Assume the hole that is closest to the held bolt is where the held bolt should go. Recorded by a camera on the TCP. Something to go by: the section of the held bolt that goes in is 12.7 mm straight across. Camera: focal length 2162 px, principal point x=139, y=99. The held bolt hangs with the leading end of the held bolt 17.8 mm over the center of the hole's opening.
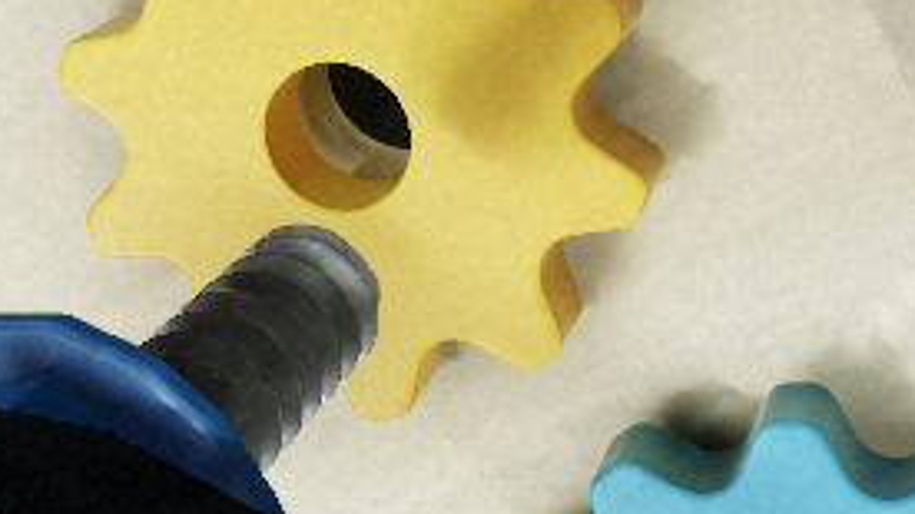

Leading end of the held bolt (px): x=316, y=282
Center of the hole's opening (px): x=336, y=136
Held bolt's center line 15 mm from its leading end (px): x=244, y=354
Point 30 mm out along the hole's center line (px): x=215, y=246
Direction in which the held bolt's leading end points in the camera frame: [0.43, -0.29, 0.86]
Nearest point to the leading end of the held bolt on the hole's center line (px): x=268, y=197
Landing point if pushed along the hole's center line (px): x=380, y=214

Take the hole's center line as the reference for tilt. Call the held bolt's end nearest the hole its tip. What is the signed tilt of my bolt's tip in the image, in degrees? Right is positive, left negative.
2.8°

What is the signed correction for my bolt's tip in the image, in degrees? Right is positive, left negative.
-2.8°

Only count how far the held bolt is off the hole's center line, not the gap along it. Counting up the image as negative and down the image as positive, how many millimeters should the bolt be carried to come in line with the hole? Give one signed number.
-6.6 mm

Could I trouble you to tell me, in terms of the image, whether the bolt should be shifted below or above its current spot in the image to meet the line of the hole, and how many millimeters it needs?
Above, 6.6 mm

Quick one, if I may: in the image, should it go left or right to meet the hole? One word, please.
left

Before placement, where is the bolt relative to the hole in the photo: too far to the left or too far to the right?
It's too far to the right.
